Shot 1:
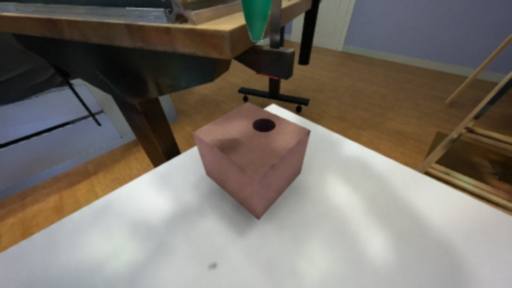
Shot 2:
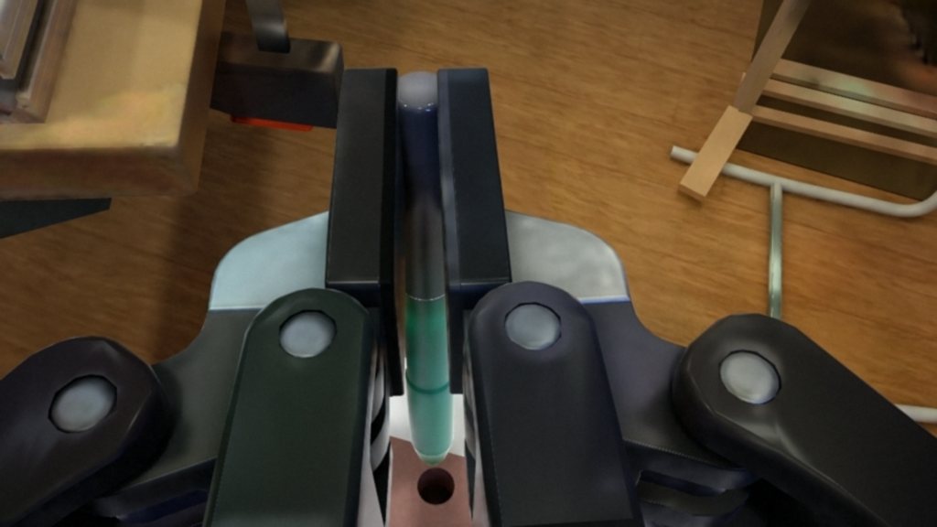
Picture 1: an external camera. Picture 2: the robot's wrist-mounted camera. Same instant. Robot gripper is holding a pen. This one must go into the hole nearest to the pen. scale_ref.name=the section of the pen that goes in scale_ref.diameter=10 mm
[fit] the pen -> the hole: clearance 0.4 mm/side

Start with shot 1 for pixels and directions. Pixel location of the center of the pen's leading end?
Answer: [256, 41]
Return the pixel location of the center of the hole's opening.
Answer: [264, 125]
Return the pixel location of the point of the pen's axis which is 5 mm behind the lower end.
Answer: [256, 22]
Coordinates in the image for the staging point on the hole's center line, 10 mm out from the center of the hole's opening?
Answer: [264, 105]
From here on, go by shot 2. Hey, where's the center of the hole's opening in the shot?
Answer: [435, 485]
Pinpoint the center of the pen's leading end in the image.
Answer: [432, 460]
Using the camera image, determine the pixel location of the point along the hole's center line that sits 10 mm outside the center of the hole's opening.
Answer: [436, 475]
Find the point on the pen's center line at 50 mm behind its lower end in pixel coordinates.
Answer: [428, 351]
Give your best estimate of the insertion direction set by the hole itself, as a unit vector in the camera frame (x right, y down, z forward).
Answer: [-0.05, 0.53, 0.85]
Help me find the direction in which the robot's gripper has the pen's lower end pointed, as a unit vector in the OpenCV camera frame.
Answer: [-0.02, 0.62, 0.78]
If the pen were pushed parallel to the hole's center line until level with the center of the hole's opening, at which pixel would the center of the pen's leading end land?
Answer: [431, 499]
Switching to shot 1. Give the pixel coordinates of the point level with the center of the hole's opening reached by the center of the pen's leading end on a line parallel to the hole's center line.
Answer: [257, 128]
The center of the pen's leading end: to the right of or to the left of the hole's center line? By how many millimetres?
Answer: Left, 3 mm
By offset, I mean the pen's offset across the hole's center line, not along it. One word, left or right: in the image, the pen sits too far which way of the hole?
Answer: left
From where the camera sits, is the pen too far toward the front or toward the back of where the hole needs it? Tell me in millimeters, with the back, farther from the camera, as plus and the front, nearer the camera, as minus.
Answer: -3 mm
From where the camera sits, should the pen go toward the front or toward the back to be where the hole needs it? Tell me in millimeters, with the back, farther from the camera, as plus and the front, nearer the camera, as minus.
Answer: +3 mm
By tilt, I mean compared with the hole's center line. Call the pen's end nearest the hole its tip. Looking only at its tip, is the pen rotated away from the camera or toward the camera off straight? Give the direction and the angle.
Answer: Toward the camera, 7°
